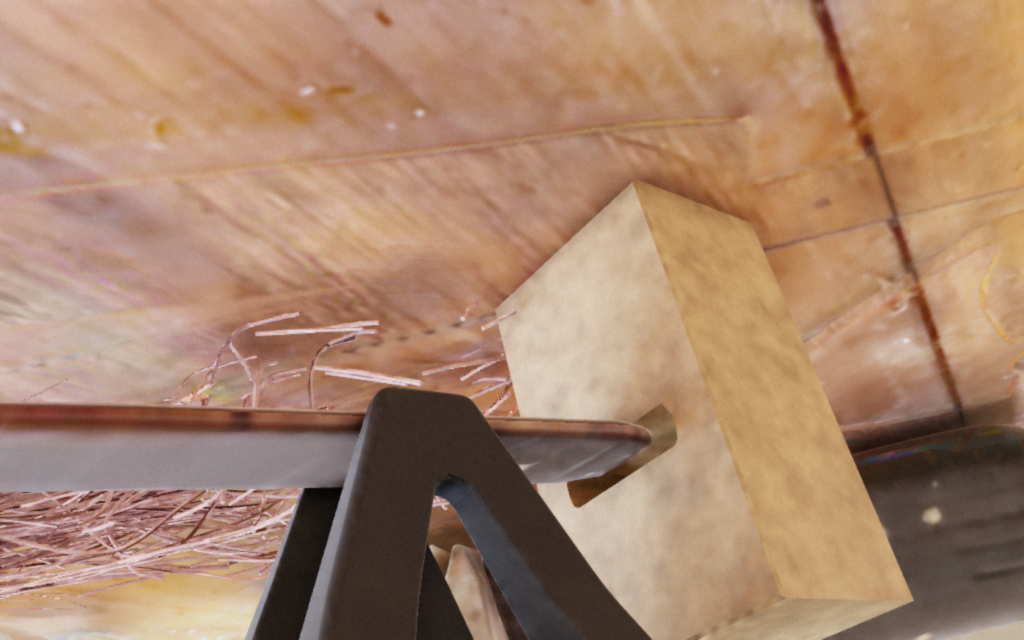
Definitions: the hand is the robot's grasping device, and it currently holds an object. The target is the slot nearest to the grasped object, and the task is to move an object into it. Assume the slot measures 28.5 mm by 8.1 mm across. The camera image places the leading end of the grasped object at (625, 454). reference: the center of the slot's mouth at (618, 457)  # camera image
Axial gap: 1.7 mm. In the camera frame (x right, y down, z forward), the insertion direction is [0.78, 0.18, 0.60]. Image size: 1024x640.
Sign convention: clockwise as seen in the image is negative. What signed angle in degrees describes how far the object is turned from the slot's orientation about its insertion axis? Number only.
-6.0

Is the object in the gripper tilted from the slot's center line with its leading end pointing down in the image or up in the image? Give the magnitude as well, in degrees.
Up, 5.7°

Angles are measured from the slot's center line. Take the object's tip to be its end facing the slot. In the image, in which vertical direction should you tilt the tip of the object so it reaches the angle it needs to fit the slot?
Down

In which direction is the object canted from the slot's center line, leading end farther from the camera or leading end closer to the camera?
Closer

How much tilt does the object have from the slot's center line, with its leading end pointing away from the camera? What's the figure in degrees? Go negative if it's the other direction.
-3.2

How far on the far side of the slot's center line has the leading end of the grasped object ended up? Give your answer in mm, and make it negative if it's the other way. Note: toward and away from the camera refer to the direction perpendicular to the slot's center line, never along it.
-3.4

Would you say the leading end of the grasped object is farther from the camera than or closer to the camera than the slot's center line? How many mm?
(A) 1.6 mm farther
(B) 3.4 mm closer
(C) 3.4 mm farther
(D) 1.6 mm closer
B

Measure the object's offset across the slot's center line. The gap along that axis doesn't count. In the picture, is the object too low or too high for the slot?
It's too high in the picture.

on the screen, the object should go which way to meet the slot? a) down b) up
a
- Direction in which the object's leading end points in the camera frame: [0.82, 0.08, 0.56]
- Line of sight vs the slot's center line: 45.9°
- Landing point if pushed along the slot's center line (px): (632, 455)
